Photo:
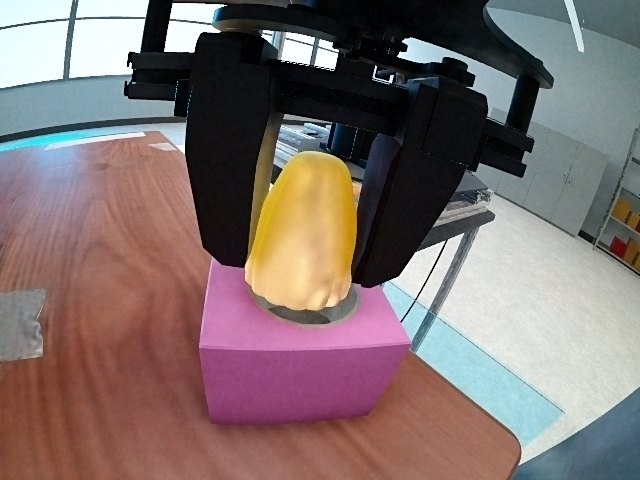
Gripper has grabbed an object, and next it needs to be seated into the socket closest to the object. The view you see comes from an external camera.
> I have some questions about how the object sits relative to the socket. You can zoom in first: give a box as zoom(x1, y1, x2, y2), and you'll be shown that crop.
zoom(210, 120, 470, 380)
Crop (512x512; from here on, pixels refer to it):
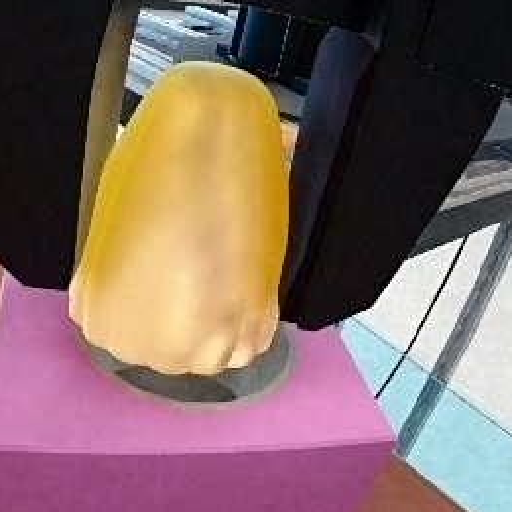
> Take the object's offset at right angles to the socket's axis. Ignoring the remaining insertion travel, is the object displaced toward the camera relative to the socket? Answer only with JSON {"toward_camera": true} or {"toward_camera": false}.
{"toward_camera": true}
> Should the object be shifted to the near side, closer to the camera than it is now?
No
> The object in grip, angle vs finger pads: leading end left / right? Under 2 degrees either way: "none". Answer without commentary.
none
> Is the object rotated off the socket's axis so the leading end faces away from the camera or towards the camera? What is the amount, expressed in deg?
Towards, 5 degrees
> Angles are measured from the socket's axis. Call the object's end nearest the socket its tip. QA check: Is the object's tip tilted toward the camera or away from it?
The tip is tilted 5° toward the camera.
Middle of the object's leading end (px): (172, 314)
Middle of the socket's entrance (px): (188, 327)
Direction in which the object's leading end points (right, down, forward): [-0.20, 0.90, 0.39]
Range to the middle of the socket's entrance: 9.1 cm
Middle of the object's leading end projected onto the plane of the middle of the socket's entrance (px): (170, 327)
